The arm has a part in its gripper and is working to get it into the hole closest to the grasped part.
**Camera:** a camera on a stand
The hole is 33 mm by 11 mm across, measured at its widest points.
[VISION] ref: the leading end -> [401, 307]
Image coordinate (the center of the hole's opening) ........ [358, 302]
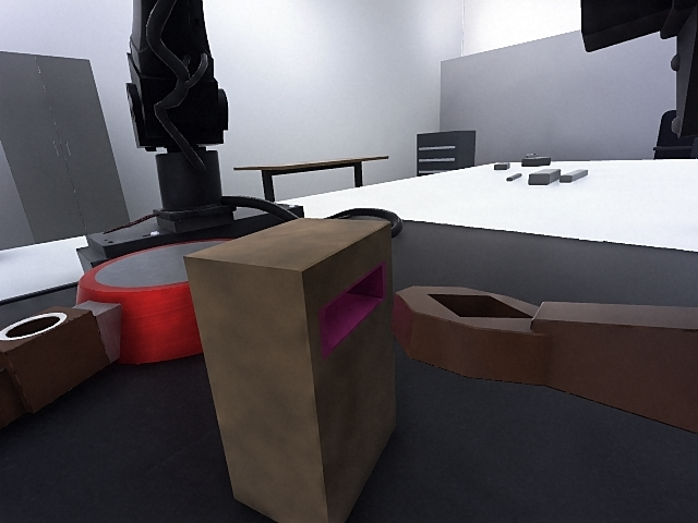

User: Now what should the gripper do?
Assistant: Tilt the part's back end 5.1 degrees toward the top of the picture and 5.1 degrees to the far side, pivoting on its leading end. Twist it 10.9 degrees counterclockwise, as seen from its back end. Shift the part 1 mm to the near side. Then slide it straight in.
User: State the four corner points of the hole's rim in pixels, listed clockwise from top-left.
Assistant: [324, 308], [382, 264], [383, 298], [328, 351]
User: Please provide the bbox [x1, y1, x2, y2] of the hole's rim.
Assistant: [324, 264, 383, 351]
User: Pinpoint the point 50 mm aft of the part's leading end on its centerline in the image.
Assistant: [656, 373]
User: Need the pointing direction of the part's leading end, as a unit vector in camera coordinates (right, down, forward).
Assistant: [-0.82, -0.16, 0.55]
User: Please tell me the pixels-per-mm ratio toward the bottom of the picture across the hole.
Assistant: 3.7
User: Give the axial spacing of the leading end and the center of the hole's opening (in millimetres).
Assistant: 12 mm
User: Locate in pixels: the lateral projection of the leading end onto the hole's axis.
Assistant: [400, 309]
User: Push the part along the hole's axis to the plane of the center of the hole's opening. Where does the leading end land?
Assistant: [360, 301]
